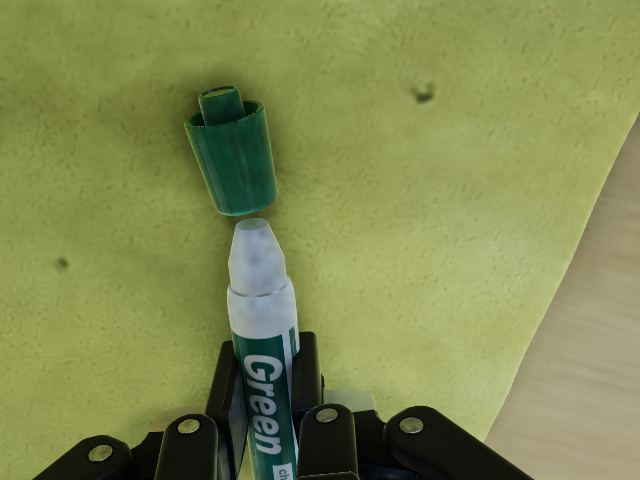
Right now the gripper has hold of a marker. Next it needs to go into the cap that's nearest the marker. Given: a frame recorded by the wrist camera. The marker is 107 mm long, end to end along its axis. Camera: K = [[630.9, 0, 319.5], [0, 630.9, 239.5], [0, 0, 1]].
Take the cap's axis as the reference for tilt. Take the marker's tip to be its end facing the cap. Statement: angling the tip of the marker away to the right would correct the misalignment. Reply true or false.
false
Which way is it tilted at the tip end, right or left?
right
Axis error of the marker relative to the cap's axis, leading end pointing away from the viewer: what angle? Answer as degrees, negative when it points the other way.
2
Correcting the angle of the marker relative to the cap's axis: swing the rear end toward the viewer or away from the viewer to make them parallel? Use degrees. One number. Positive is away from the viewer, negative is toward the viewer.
2
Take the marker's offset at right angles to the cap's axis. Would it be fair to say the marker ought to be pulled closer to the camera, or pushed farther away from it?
pushed
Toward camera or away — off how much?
3 mm toward the camera.
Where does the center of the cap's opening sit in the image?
[247, 201]
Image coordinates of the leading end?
[251, 224]
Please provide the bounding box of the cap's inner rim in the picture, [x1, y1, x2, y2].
[218, 189, 275, 214]
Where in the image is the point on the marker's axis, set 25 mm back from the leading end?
[262, 311]
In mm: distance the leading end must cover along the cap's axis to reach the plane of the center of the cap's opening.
5 mm
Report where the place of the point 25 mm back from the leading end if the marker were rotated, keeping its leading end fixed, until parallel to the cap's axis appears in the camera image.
[273, 306]
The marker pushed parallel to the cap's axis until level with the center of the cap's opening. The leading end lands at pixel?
[247, 206]
